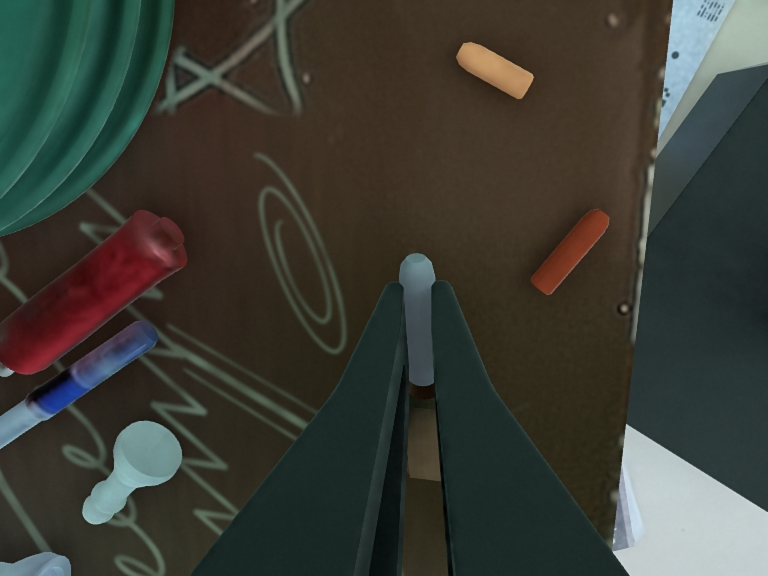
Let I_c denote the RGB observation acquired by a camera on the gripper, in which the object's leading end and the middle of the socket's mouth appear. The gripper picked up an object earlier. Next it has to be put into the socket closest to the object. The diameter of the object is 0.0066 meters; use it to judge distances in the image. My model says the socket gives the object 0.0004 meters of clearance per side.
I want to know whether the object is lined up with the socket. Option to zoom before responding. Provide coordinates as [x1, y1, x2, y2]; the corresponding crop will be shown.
[360, 230, 580, 450]
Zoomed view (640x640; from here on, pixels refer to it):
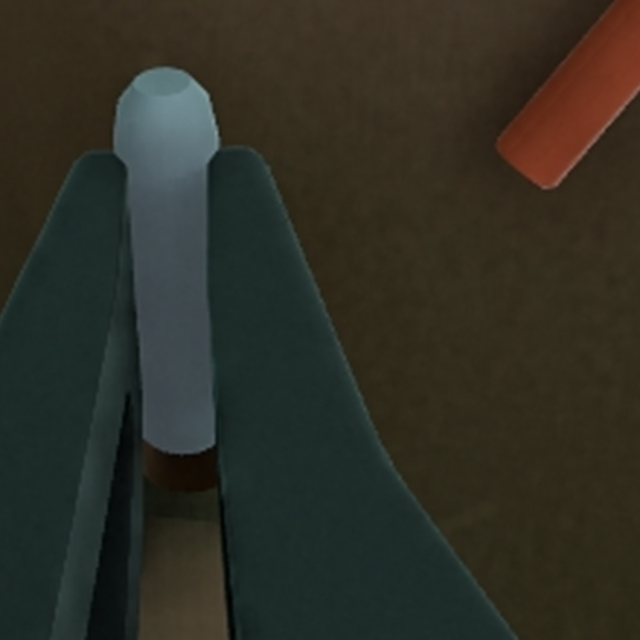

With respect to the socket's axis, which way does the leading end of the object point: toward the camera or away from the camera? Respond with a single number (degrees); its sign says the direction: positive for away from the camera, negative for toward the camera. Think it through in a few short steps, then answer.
If it were straight, the object would be seen about 43° from end-on
It's seen about 50° from end-on
Its tail end leans 50 - 43 = 7° away from the camera, so its leading end points toward the camera
Final answer: -7

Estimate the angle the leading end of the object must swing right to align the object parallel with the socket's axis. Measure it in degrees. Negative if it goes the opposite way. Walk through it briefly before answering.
Leading end at (184, 427)
20 mm back along its center line: (169, 189)
If it were straight, that would be at (170, 213)
The difference has a component of 0.4 px left
At about 15.61 px/mm, that's 0.4 / 15.61 = 0.0 mm
Its tail end leans asin(0.0 / 20) = 0° that way
Final answer: 0

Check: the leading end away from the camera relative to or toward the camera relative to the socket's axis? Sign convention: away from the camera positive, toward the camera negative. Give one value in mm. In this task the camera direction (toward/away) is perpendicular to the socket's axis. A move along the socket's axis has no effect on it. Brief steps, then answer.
Leading end at (184, 427), socket at (189, 452)
Gap along the axis ≈ 2.4 mm
Pushed straight in, it lands at (185, 450)
Its miss has a component of 1.9 px away from the camera
Scale that way ≈ 10.6 px/mm
Offset = 1.9 / 10.6 = 0.2 mm
Final answer: +0.2
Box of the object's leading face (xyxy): [136, 397, 232, 459]
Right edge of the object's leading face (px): (231, 425)
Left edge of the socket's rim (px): (136, 455)
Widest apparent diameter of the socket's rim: 106 px
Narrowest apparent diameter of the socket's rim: 80 px
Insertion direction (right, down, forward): [0.08, 0.77, 0.63]
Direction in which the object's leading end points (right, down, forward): [0.08, 0.85, 0.53]
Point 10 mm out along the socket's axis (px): (182, 352)
